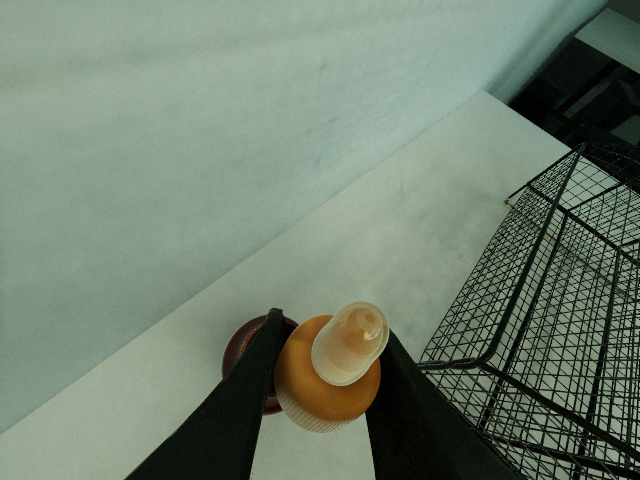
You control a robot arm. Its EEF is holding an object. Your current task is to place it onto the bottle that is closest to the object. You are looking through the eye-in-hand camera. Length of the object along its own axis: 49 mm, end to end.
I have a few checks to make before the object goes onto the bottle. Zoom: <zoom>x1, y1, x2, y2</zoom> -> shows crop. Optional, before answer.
<zoom>230, 230, 470, 470</zoom>
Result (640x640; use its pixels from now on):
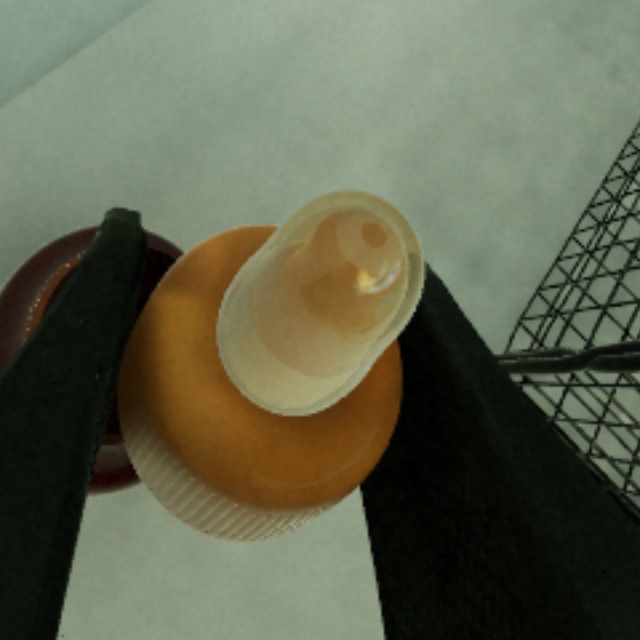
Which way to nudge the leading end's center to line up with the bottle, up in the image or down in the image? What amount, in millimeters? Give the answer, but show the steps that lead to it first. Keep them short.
Leading end at (241, 387), bottle at (126, 333)
Gap along the axis ≈ 7.6 mm
Pushed straight on, it lands at (229, 387)
Its miss has a component of 53.0 px down in the image
Scale that way ≈ 7.87 px/mm
Offset = 53.0 / 7.87 = 6.7 mm
Answer: 6.7 mm up
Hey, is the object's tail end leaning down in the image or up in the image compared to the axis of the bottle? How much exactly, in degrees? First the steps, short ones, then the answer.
Leading end at (241, 387)
30 mm back along its center line: (302, 301)
If it were straight, that would be at (315, 384)
The difference has a component of 84.0 px up in the image
At about 11.46 px/mm, that's 84.0 / 11.46 = 7.3 mm
Its tail end leans asin(7.3 / 30) = 14° that way, so its leading end points down in the image
Answer: 14 deg up
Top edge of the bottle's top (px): (133, 244)
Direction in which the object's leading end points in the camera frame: [-0.20, 0.68, 0.71]
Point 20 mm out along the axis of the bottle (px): (139, 320)
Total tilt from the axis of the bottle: 14 deg
